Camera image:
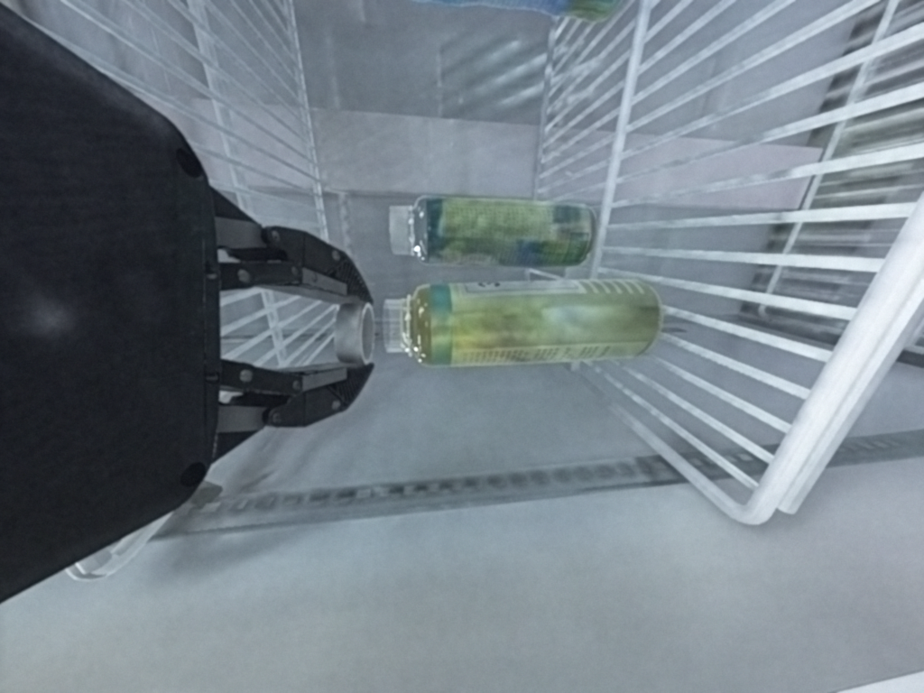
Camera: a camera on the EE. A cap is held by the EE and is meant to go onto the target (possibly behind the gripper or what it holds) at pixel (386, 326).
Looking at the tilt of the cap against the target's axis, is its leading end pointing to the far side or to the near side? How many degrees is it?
0°

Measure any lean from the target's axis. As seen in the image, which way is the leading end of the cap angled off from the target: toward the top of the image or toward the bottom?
bottom

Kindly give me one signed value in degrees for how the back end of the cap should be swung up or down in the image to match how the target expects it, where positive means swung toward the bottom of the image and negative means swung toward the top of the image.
+3°

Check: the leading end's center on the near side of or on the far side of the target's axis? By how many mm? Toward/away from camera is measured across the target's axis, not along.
Can't tell exactly from this view: somewhere between 6 mm to the near side and 13 mm to the far side. I'd look again from closer, or from another side.
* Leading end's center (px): (368, 333)
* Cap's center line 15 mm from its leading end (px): (344, 333)
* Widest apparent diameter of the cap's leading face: 61 px
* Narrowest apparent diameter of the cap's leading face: 13 px
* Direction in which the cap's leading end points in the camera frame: [0.99, 0.03, 0.13]
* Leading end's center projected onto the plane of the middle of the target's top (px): (387, 333)
